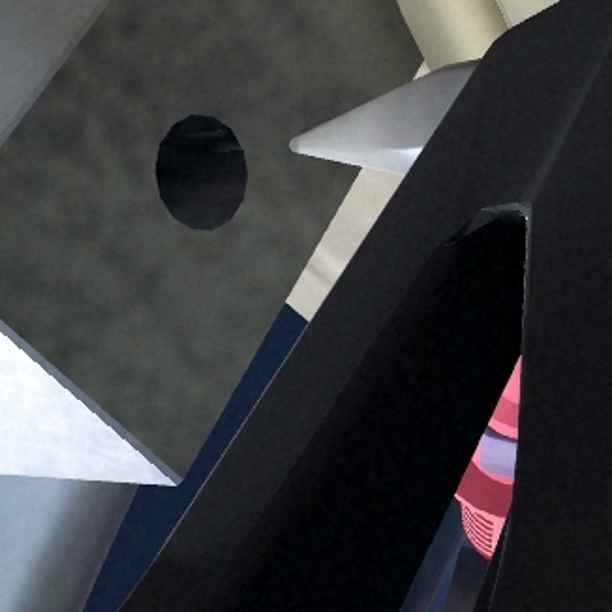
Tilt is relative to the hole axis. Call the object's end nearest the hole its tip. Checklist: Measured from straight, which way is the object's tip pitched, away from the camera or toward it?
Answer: The tip is pitched 14.4° away from the camera.

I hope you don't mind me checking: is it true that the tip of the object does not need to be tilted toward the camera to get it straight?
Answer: No

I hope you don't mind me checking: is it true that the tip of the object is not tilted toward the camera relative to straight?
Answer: Yes

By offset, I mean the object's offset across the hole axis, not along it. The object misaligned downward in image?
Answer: No

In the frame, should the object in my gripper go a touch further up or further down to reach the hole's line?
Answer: down

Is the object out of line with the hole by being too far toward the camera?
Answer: Yes

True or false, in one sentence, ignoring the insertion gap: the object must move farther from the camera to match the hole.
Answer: True, it must move farther from the camera.

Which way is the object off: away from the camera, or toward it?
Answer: toward
